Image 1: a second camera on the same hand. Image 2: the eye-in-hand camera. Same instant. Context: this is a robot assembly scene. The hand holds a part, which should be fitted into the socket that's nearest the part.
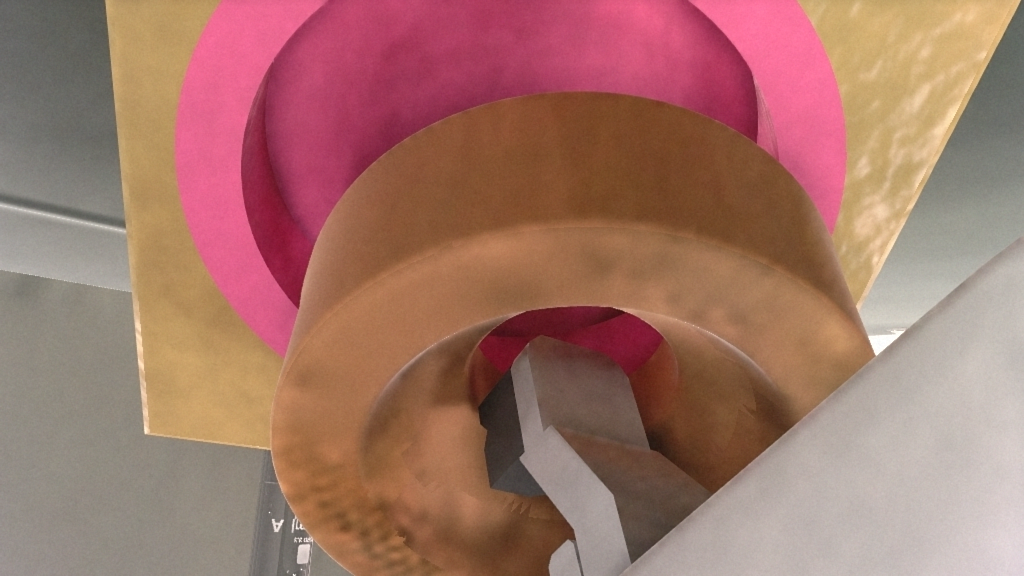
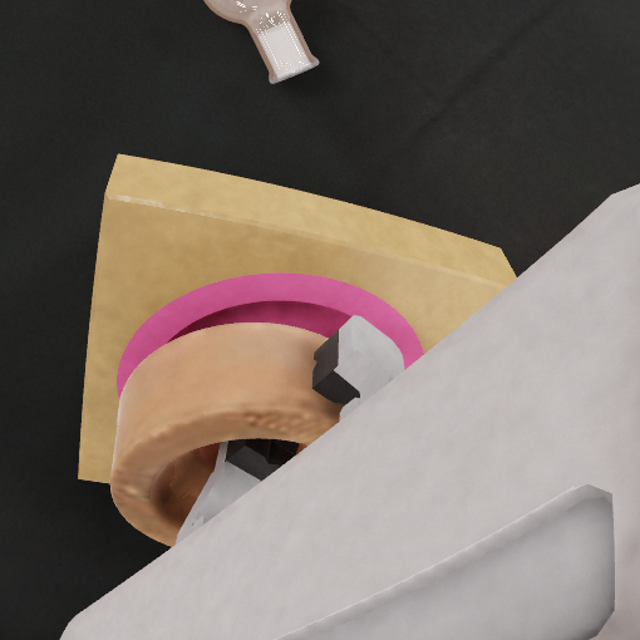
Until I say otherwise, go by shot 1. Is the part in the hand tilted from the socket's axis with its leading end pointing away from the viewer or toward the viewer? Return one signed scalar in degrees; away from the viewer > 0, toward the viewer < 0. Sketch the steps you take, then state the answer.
If it were straight, the part would be seen about 40° from end-on
It's seen about 41° from end-on
Its tail end leans 41 - 40 = 1° away from the viewer, so its leading end points toward the viewer
=> -1
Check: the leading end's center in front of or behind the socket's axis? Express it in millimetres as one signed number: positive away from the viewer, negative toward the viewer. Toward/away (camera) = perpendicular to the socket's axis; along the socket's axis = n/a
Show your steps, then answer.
Shot 1: leading end at (569, 322), socket at (509, 209)
Shot 2: leading end at (249, 416), socket at (272, 395)
Let g be the gap along the axis, d the offset away from shot 1's camera, and s the offset to the right in shot 1
s ≈ 9.1 mm
In shot 1 it looks 16.9 mm out along the axis: 0.55 g + 0.83 d - 0.04 s = 16.9
In shot 2 it looks 5.8 mm out along the axis: 0.77 g - 0.63 d - 0.09 s = 5.8
Solving: g = 16.6 mm, d = 9.8 mm
=> +9.8
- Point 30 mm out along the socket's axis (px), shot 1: (506, 331)
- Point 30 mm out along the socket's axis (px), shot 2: (277, 470)
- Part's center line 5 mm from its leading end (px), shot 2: (249, 429)
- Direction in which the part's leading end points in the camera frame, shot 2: [-0.02, -0.75, 0.66]
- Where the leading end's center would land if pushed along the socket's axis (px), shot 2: (247, 376)
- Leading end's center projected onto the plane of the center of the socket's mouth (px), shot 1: (565, 257)
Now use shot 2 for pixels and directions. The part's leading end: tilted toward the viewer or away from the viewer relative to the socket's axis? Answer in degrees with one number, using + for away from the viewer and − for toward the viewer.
+1
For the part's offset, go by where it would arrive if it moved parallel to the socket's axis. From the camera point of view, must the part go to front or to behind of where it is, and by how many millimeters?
To behind, 10.7 mm
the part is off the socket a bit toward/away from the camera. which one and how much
toward, 10.7 mm
